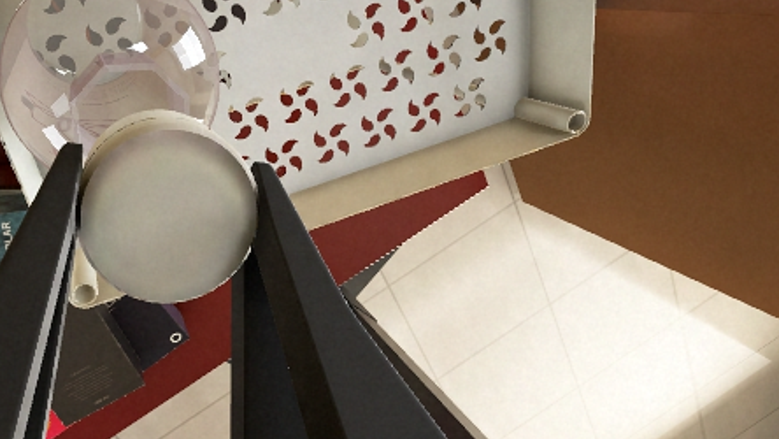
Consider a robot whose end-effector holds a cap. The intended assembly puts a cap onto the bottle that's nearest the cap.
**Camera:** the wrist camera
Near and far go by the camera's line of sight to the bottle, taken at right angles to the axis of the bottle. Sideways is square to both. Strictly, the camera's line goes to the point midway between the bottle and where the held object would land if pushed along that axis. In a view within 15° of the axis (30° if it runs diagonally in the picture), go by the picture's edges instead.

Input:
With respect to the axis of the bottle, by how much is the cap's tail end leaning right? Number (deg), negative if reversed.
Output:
-1
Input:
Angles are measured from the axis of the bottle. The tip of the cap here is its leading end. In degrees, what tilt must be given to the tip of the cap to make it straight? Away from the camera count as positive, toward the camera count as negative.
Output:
-11°
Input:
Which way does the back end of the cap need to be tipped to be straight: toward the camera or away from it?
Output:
The back end needs to be tipped away from the camera.
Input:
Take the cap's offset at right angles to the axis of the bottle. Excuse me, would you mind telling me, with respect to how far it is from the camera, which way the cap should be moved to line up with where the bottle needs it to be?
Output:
Nearer the camera
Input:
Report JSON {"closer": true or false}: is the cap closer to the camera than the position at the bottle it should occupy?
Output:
{"closer": false}
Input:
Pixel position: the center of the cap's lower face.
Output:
(158,186)
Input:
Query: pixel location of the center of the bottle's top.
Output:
(132,123)
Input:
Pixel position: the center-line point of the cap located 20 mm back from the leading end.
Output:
(166,208)
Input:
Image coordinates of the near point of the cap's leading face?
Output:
(123,117)
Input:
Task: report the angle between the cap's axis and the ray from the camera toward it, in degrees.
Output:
12°
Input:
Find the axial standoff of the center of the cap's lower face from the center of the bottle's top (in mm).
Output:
7 mm
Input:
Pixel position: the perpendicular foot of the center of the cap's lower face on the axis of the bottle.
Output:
(137,131)
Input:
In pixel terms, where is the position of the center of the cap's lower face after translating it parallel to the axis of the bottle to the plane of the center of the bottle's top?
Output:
(153,175)
